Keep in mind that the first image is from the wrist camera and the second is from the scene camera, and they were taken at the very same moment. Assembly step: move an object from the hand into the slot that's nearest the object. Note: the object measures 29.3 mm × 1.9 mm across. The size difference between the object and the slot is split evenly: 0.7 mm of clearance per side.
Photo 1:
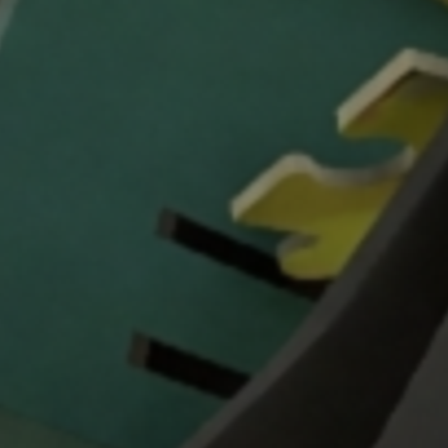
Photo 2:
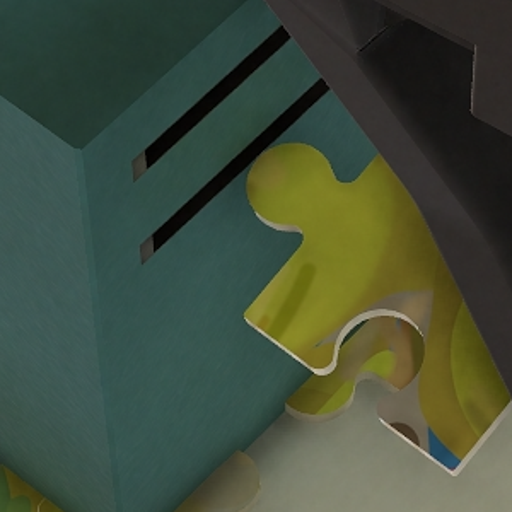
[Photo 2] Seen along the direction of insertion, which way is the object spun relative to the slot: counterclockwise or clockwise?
It's spun counterclockwise.
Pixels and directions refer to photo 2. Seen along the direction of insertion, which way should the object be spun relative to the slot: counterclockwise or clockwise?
It should be spun clockwise.
